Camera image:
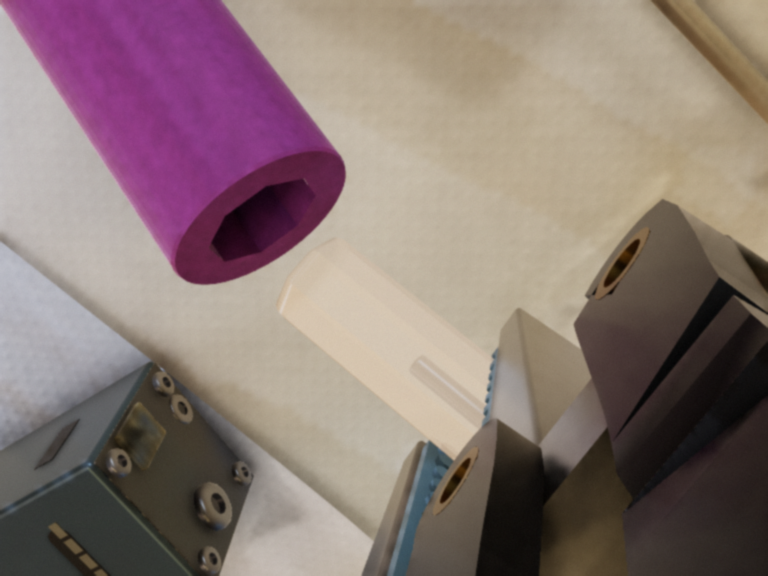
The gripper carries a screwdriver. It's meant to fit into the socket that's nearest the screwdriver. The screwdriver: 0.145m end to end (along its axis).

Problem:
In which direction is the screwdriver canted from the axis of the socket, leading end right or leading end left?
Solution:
Left
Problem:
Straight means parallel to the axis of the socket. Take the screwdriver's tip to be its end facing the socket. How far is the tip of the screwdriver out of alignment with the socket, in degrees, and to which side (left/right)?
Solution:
14 degrees, left
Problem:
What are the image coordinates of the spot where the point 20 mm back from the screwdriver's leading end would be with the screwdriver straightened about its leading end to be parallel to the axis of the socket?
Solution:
[379, 376]
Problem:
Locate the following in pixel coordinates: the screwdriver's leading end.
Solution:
[306, 273]
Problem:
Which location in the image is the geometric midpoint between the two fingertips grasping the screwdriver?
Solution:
[522, 440]
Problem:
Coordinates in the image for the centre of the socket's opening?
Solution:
[263, 221]
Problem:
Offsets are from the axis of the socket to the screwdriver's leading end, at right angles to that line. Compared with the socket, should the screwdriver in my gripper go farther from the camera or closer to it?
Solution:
It should go closer to the camera.
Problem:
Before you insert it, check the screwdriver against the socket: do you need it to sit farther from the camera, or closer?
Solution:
Closer
